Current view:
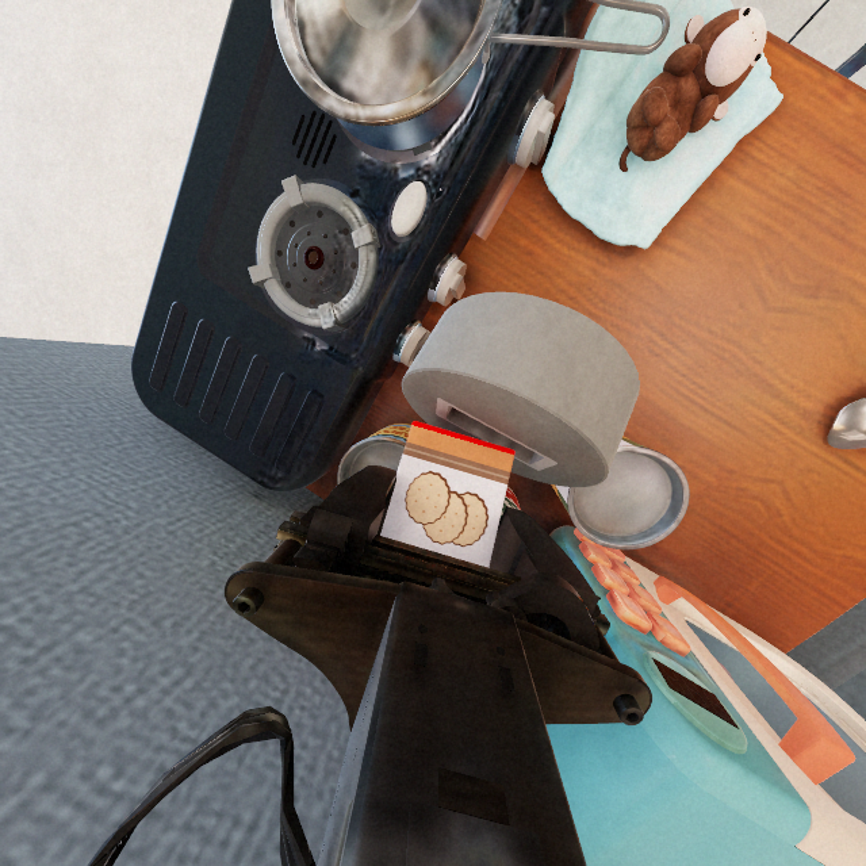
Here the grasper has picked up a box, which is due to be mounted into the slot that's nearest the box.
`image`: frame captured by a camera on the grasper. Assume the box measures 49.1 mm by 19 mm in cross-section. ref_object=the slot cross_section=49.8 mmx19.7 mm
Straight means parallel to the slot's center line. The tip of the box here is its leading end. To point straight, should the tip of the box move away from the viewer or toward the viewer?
away
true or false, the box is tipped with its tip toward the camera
true
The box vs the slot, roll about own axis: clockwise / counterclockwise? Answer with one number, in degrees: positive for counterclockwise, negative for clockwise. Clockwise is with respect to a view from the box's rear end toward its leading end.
0.2
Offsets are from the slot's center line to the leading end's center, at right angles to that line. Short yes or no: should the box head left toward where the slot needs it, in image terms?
No
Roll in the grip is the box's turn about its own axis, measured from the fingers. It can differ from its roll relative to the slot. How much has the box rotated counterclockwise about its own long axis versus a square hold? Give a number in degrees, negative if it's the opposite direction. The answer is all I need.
1.8
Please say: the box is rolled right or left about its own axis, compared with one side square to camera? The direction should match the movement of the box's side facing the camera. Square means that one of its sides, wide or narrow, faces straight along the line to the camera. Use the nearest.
right
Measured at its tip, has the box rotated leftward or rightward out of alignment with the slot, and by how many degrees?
Leftward, 12.6°
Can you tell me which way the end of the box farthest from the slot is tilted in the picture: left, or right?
Right
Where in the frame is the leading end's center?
(462, 438)
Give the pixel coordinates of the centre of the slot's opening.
(491, 436)
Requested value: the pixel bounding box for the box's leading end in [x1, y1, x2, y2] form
[413, 419, 518, 455]
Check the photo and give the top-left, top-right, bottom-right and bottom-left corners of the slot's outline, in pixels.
(449, 405), (547, 459), (529, 464), (444, 417)
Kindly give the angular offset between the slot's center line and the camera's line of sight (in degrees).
71.5°
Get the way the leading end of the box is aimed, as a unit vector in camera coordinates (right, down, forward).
[0.28, -0.94, 0.21]
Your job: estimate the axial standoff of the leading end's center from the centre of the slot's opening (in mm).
7.6 mm
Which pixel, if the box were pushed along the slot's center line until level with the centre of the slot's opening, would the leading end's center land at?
(469, 425)
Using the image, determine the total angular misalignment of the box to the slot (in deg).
13.0°
